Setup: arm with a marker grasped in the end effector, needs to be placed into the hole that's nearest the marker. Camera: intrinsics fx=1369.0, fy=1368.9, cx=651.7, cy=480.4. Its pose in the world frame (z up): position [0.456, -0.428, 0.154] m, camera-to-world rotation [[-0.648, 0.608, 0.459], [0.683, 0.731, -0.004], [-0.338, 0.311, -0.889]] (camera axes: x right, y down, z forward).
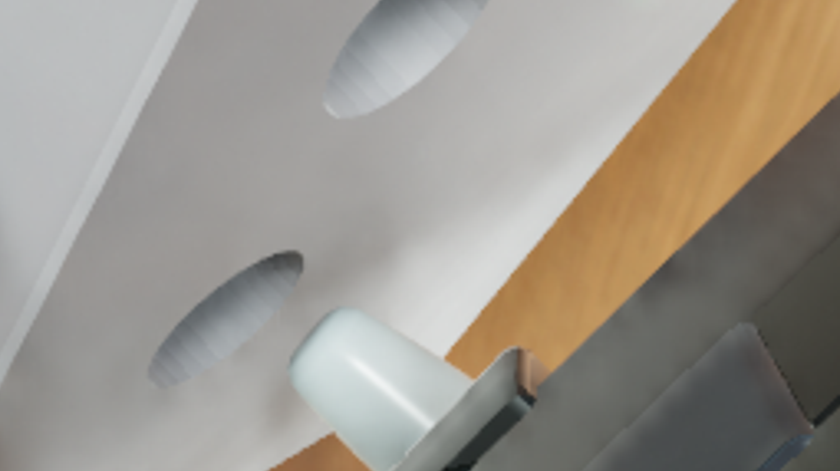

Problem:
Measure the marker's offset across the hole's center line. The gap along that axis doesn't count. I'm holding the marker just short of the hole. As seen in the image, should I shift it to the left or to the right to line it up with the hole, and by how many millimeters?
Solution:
To the left, 3.8 mm

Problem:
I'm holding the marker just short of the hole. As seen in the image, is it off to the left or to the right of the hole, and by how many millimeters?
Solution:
To the right, 3.8 mm

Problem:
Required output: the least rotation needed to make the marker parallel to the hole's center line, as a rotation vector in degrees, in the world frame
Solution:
[20, 0, 3]

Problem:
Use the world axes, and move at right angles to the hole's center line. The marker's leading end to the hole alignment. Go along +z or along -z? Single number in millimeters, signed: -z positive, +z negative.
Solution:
-4.9

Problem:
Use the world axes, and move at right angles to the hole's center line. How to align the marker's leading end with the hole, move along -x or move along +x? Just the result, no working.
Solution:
+x

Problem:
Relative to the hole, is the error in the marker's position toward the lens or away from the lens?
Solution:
Away from the lens

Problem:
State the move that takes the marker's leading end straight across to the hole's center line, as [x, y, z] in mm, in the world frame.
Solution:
[1.3, 0.0, 4.9]

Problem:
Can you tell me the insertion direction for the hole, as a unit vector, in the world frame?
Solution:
[0.00, -1.00, 0.00]

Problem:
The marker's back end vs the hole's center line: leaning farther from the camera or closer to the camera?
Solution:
Farther

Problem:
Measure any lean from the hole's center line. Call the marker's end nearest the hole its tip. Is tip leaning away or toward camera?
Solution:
toward
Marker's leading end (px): (309, 334)
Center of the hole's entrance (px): (227, 320)
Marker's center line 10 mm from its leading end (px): (409, 415)
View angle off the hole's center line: 73 degrees
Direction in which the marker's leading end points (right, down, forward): [-0.72, -0.62, -0.32]
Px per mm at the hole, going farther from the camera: 4.0
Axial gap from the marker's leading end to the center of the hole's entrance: 4.0 mm
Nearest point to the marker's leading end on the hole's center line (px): (264, 359)
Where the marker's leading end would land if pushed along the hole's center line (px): (274, 296)
